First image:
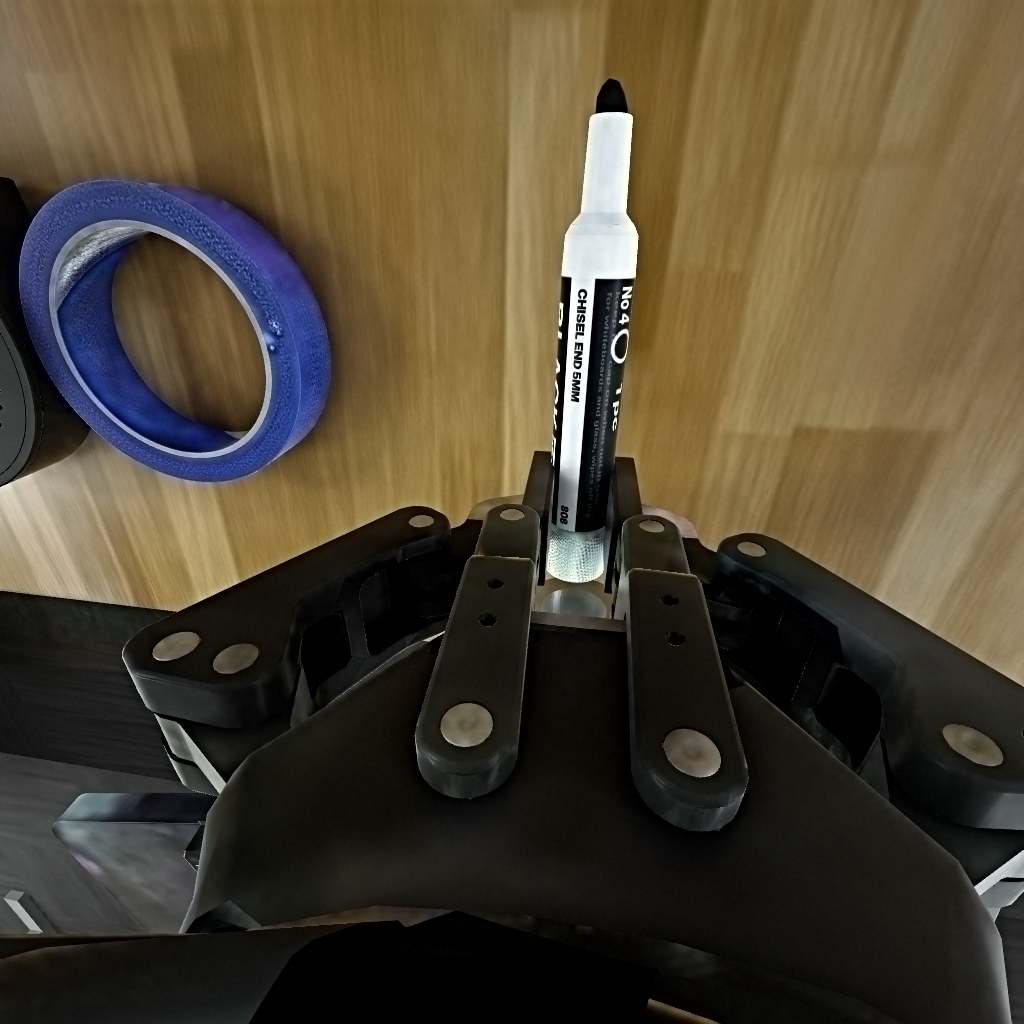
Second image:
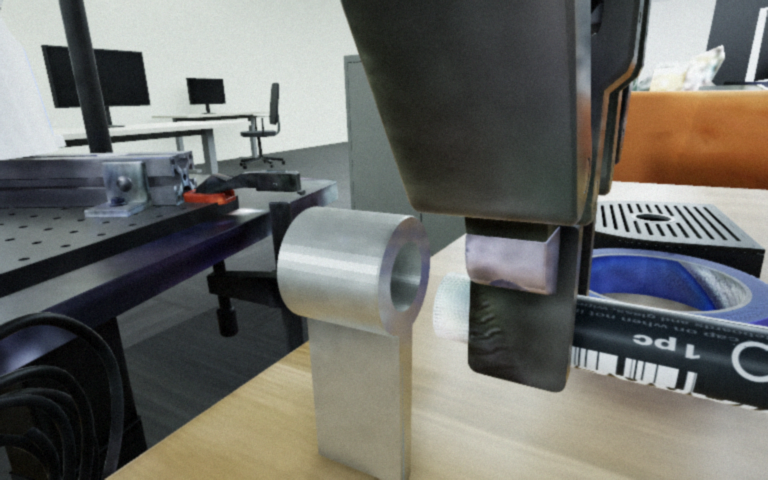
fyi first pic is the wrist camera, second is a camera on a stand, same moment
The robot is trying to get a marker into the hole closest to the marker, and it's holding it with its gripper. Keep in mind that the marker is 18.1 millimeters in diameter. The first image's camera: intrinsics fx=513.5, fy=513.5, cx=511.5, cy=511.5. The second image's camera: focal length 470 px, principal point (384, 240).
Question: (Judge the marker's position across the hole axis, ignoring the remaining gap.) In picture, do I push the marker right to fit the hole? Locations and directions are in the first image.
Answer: Yes

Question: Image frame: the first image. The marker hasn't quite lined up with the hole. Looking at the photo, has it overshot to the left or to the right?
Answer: It has overshot to the left.

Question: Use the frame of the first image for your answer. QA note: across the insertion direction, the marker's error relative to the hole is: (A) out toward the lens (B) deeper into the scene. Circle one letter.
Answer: B

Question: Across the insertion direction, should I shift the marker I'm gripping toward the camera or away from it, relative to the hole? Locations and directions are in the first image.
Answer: I should shift it toward the camera.

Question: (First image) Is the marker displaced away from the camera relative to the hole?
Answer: Yes
